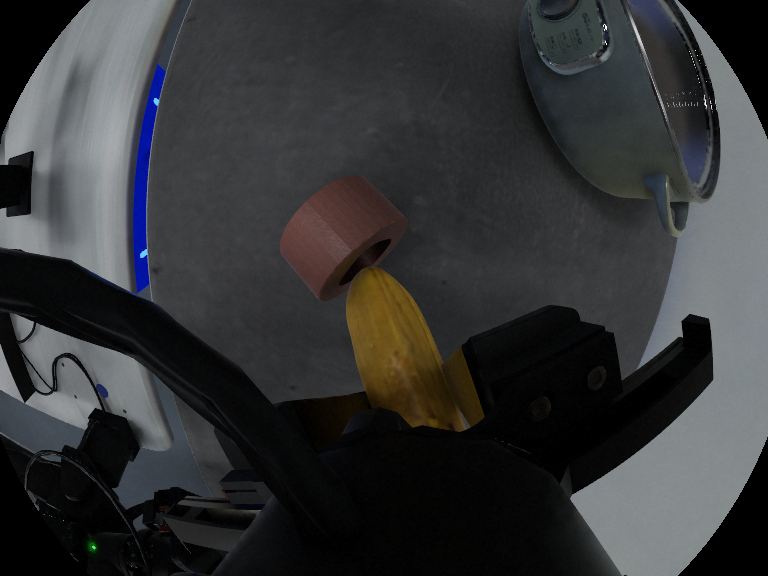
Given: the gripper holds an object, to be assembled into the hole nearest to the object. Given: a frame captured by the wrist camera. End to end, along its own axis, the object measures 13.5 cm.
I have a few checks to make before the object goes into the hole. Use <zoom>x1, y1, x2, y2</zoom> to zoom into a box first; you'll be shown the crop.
<zoom>260, 190, 560, 490</zoom>
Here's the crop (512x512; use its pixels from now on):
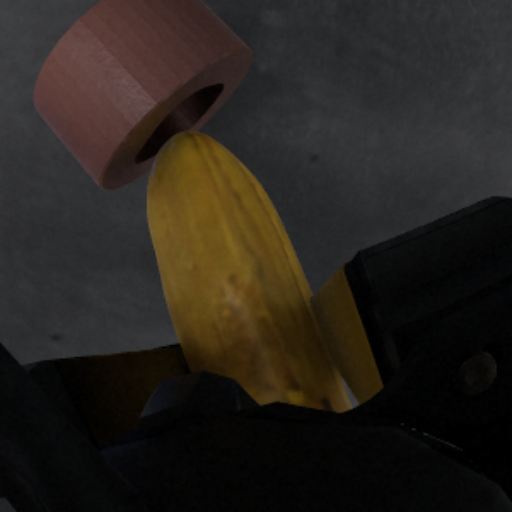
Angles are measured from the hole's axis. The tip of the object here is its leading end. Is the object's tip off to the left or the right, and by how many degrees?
The right, 20.1°
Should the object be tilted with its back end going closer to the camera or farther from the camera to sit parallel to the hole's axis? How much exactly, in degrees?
Farther, 9.7°
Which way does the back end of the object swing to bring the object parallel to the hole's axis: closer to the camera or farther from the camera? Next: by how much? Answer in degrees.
Farther, 9.7°
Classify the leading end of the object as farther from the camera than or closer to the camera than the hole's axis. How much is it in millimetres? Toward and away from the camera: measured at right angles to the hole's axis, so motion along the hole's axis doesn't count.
Can't tell exactly from this view: somewhere between 7.0 mm closer and 4.0 mm farther. I'd look again from closer, or from another side.
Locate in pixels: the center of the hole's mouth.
x=179, y=122
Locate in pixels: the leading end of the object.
x=177, y=134
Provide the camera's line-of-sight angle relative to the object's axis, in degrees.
70.4°
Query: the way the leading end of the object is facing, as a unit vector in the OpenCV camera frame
[-0.36, -0.90, 0.25]
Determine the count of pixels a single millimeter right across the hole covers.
3.4
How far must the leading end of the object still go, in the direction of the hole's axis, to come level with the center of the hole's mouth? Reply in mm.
3.1 mm
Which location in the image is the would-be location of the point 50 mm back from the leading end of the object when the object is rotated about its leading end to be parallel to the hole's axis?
x=296, y=265
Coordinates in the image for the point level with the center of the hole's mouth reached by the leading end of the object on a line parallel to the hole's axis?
x=170, y=126
